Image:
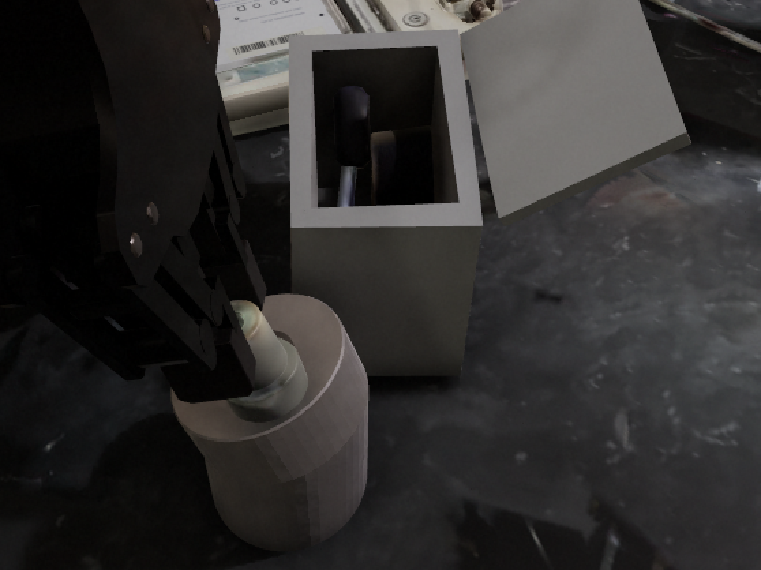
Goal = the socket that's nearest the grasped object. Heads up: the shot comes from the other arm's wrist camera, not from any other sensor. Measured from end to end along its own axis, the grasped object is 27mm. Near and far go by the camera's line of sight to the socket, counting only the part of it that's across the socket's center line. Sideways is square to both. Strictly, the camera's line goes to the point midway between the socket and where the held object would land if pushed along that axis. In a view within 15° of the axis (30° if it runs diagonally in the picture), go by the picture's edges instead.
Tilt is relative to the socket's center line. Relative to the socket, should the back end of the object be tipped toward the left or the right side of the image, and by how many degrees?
Toward the left side, 6.0 degrees
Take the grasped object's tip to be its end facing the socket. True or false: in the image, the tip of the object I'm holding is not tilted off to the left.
False
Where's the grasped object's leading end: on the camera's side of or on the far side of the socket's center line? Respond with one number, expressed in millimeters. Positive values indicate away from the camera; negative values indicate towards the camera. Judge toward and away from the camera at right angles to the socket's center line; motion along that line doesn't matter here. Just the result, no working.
-15.1
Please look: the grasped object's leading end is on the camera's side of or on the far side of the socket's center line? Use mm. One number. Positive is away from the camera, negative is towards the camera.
-15.1
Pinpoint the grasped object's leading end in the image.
(268, 390)
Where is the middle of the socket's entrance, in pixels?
(255, 361)
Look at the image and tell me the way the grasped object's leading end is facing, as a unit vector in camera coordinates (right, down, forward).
[0.24, 0.77, 0.59]
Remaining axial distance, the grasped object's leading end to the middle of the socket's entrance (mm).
3.0 mm
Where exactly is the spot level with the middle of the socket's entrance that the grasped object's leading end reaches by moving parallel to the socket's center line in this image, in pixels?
(273, 398)
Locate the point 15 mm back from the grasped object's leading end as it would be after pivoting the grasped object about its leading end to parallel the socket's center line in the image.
(244, 351)
